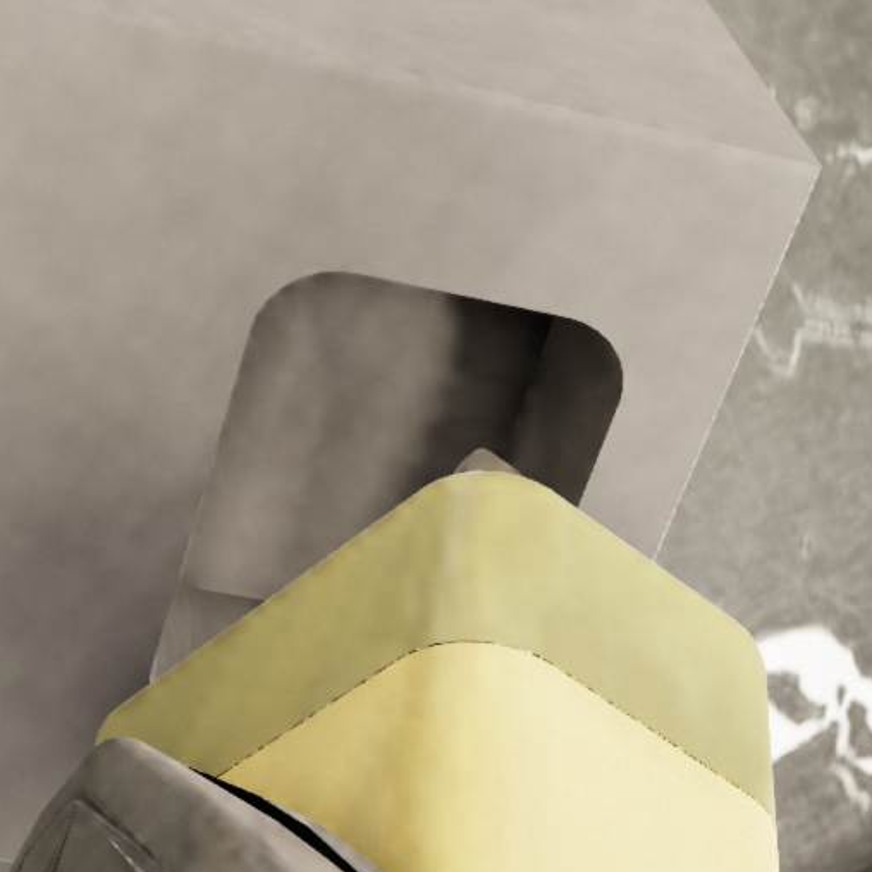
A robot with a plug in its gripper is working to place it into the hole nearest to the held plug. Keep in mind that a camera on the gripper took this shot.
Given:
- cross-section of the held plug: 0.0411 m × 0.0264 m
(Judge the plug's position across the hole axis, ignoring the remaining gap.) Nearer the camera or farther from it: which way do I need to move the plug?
Farther from it.
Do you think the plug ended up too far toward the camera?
Yes
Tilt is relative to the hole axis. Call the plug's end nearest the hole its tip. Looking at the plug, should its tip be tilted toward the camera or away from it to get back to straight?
away
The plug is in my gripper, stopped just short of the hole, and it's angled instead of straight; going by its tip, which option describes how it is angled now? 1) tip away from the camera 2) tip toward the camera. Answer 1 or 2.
2
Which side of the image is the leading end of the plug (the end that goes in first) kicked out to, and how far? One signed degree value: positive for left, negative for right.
-13°
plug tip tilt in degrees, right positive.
13
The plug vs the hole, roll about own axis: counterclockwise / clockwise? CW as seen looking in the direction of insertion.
clockwise
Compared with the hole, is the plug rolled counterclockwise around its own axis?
no
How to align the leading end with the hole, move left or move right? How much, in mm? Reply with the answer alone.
4.3 mm left
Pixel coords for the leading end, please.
[433, 508]
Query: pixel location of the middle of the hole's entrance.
[378, 539]
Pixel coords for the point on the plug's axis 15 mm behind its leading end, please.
[417, 676]
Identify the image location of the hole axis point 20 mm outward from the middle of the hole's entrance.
[408, 713]
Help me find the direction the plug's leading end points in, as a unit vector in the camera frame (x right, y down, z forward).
[0.13, -0.67, 0.73]
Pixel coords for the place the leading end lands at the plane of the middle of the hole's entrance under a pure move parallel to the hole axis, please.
[422, 460]
